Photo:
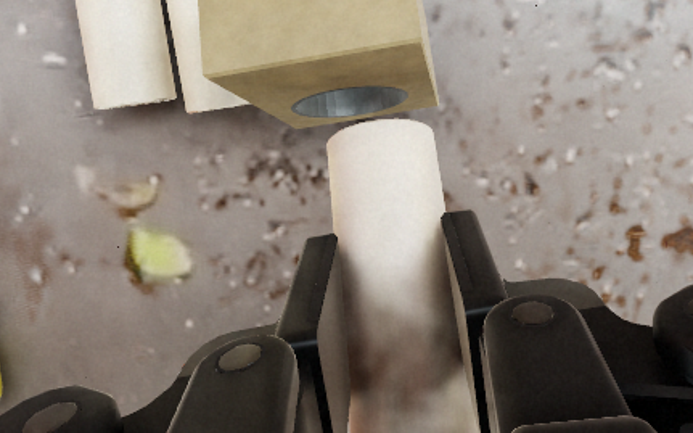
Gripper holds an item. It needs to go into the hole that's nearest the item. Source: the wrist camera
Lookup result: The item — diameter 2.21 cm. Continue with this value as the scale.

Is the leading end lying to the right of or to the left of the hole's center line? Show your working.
Leading end at [380, 138], hole at [350, 103]
Gap along the axis ≈ 12.4 mm
Pushed straight in, it lands at [372, 81]
Its miss has a component of 24.7 px right
Scale that way ≈ 4.42 px/mm
Offset = 24.7 / 4.42 = 5.6 mm
Answer: right
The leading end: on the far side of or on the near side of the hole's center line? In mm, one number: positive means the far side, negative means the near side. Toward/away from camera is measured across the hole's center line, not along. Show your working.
Leading end at [380, 138], hole at [350, 103]
Gap along the axis ≈ 12.4 mm
Pushed straight in, it lands at [372, 81]
Its miss has a component of 18.5 px to the near side
Scale that way ≈ 1.14 px/mm
Offset = 18.5 / 1.14 = 16.2 mm
Answer: -16.2
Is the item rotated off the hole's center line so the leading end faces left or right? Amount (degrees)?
right, 1°
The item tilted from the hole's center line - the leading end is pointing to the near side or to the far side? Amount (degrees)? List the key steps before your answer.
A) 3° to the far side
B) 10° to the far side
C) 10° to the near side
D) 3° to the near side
If it were straight, the item would be seen about 80° from end-on
It's seen about 70° from end-on
Its back end leans 80 - 70 = 10° to the near side, so its leading end points to the far side
Answer: B
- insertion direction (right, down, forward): [-0.14, -0.97, 0.22]
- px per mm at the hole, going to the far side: 1.0
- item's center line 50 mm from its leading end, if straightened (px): [414, 396]
